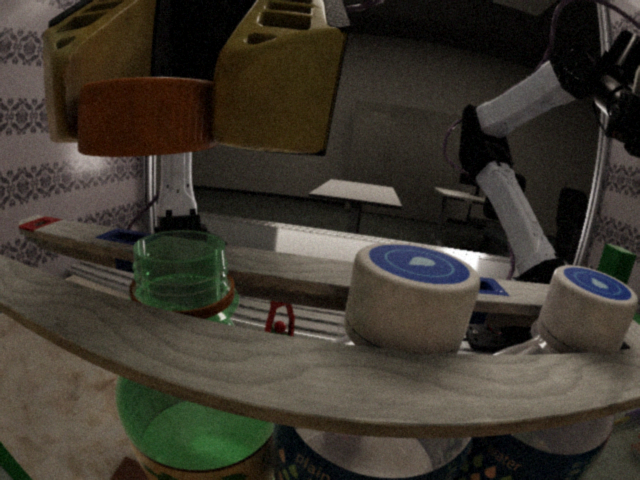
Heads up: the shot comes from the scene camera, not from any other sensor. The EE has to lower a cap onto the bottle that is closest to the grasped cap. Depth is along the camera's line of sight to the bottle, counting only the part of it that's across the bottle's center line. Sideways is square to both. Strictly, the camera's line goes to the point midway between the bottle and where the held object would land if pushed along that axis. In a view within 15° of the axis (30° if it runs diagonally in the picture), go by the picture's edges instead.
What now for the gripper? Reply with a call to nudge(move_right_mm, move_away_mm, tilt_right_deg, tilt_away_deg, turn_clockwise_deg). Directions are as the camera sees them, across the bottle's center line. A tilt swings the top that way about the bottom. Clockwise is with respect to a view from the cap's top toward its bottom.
nudge(7.1, 11.3, 1, 7, 0)

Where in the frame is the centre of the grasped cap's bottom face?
(148, 143)

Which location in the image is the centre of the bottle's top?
(179, 243)

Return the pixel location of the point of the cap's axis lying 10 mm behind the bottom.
(150, 95)

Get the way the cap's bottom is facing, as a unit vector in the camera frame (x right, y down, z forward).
[-0.14, 0.90, 0.41]

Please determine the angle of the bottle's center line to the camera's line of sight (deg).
71°

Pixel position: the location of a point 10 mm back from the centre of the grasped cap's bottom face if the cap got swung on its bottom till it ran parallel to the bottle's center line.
(151, 95)

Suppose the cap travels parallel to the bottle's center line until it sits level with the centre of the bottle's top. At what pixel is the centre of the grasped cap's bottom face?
(152, 262)
